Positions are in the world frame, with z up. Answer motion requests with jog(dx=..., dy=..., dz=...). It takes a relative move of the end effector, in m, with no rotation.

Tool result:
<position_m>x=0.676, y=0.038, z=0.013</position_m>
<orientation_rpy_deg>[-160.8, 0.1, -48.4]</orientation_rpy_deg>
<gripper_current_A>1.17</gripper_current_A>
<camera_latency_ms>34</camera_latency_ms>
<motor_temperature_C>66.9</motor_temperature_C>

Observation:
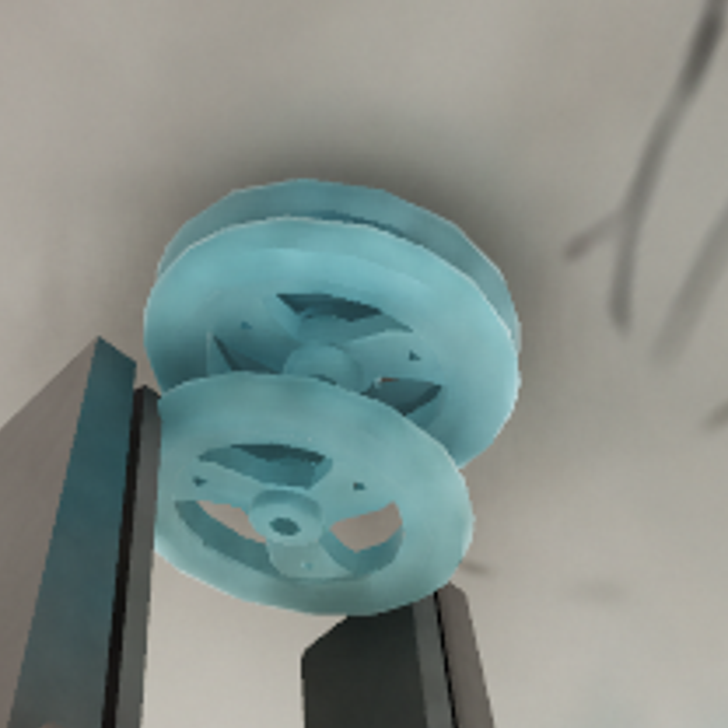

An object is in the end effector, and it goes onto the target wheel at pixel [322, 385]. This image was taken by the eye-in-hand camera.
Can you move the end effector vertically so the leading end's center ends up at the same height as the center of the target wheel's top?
jog(dx=0.000, dy=0.000, dz=-0.001)
